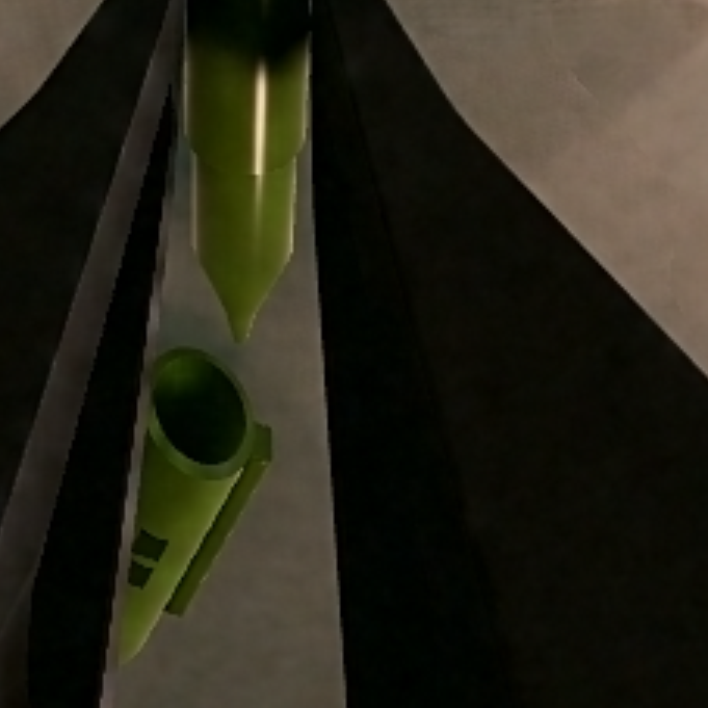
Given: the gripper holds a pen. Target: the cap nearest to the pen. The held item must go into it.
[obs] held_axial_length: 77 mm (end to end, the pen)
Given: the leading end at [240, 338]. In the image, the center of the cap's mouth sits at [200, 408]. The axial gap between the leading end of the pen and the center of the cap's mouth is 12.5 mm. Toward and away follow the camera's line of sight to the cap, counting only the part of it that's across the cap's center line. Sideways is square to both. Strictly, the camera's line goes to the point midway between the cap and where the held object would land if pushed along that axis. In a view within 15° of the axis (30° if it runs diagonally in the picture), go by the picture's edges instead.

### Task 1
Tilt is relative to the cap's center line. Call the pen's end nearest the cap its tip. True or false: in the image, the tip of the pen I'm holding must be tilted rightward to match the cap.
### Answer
False
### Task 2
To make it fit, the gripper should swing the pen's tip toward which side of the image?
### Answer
Left
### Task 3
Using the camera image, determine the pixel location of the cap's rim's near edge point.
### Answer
[177, 450]
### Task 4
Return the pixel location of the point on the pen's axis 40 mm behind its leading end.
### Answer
[246, 59]
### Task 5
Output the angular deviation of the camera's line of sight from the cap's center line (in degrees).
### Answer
41°
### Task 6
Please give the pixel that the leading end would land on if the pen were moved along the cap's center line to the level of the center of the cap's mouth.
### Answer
[201, 409]
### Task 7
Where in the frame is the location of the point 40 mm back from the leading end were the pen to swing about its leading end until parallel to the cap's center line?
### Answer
[376, 85]
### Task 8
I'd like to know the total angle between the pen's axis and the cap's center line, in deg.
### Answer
22°
